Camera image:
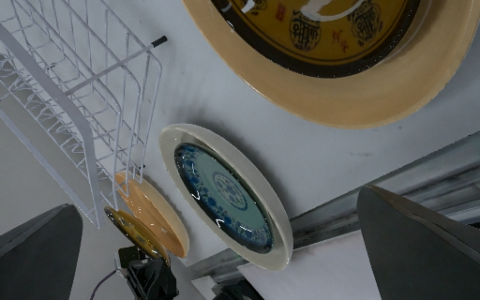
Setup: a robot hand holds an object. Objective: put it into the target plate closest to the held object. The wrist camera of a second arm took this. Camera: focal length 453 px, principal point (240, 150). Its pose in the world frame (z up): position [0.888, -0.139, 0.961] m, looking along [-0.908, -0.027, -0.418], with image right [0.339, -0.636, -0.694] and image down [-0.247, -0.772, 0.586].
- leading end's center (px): (144, 229)
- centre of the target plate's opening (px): (148, 216)
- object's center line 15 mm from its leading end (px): (137, 236)
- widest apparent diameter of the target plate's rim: 106 px
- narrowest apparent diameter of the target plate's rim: 20 px
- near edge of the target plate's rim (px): (156, 209)
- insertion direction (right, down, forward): [0.69, -0.59, 0.42]
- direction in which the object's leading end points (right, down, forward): [0.62, -0.67, 0.42]
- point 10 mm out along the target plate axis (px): (143, 220)
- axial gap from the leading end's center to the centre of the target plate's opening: 24.8 mm
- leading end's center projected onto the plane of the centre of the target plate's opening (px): (155, 220)
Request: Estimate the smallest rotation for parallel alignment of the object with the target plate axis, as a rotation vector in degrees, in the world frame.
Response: [-7, 0, 0]
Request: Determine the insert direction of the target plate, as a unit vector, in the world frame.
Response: [0.00, 0.00, -1.00]
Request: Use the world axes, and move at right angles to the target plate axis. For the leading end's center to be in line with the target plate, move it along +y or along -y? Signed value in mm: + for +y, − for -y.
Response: 12.2
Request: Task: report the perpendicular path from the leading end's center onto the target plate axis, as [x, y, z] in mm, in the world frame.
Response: [-27.5, 12.2, 0.0]
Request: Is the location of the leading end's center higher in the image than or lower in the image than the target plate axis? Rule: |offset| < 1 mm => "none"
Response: lower
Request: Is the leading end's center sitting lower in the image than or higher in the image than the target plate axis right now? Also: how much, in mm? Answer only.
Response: 12.8 mm lower
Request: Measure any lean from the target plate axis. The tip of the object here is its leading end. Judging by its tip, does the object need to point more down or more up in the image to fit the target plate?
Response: down
